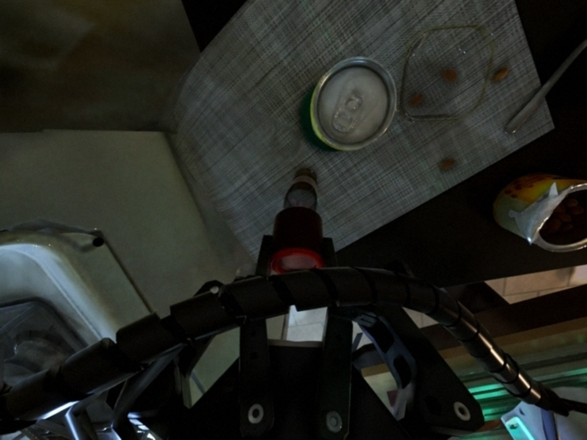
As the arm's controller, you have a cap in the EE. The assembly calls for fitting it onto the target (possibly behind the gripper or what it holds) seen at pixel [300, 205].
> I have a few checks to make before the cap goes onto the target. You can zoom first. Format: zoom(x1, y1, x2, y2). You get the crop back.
zoom(210, 170, 350, 310)
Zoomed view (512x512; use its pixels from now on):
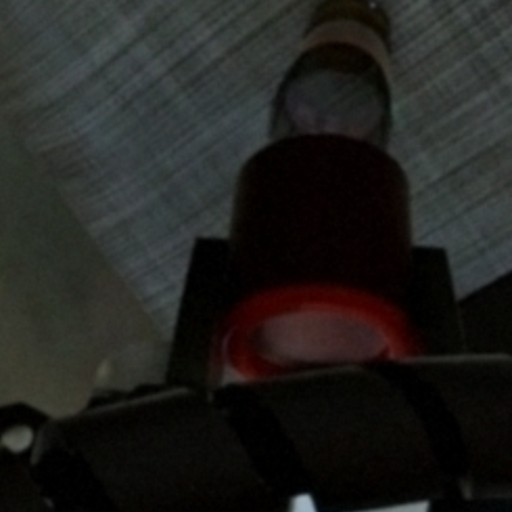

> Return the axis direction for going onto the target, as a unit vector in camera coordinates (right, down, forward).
[0.08, -0.37, 0.92]

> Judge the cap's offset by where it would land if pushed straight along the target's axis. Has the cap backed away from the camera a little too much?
Yes

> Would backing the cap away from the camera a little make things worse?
Yes

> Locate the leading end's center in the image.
(321, 196)

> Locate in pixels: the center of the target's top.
(329, 130)

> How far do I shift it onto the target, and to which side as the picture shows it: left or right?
1 mm to the left

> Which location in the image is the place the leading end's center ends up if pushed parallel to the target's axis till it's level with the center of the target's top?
(331, 139)

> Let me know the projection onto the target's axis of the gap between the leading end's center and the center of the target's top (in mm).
38

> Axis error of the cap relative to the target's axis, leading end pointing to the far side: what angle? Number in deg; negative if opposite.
-25.2

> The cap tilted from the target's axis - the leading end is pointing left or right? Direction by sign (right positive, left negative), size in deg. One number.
-6.7

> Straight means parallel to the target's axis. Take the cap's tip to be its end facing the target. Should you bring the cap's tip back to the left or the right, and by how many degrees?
The right, 6.7°

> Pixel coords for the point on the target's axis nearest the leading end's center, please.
(319, 186)

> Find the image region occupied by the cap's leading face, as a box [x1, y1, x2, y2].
[233, 132, 409, 250]
